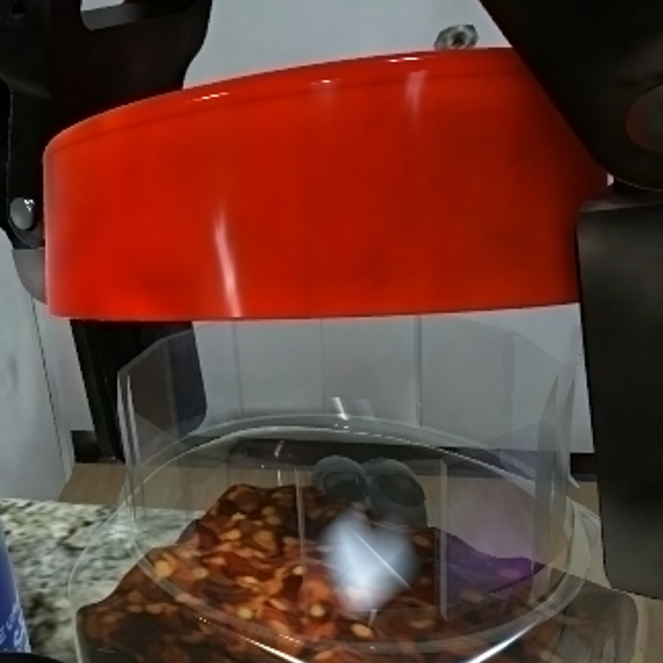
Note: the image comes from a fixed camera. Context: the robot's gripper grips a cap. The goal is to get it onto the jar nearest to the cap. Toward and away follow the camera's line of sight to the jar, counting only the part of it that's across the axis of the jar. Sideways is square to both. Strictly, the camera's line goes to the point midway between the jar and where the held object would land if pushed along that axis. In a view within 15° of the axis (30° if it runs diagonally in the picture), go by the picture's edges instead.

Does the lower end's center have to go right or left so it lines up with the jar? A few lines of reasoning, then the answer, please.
Lower end at x=282, y=303, jar at x=311, y=371
Gap along the axis ≈ 11.5 mm
Pushed straight on, it lands at x=287, y=387
Its miss has a component of 24.6 px left
Scale that way ≈ 8.9 px/mm
Offset = 24.6 / 8.9 = 2.8 mm
Answer: Right

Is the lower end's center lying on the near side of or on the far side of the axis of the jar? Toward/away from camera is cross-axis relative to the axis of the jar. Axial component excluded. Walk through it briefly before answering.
Lower end at x=282, y=303, jar at x=311, y=371
Gap along the axis ≈ 11.5 mm
Pushed straight on, it lands at x=287, y=387
Its miss has a component of 15.2 px to the near side
Scale that way ≈ 3.3 px/mm
Offset = 15.2 / 3.3 = 4.6 mm
Answer: Near side

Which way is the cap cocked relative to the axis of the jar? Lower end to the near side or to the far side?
Near side

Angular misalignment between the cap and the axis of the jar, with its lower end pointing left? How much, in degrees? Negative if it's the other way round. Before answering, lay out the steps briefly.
Lower end at x=282, y=303
20 mm back along its center line: x=279, y=139
If it were straight, that would be at x=270, y=140
The difference has a component of 8.7 px right
At about 9.79 px/mm, that's 8.7 / 9.79 = 0.9 mm
Its rear end leans asin(0.9 / 20) = 3° that way, so its lower end points left
Answer: +3
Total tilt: 17°
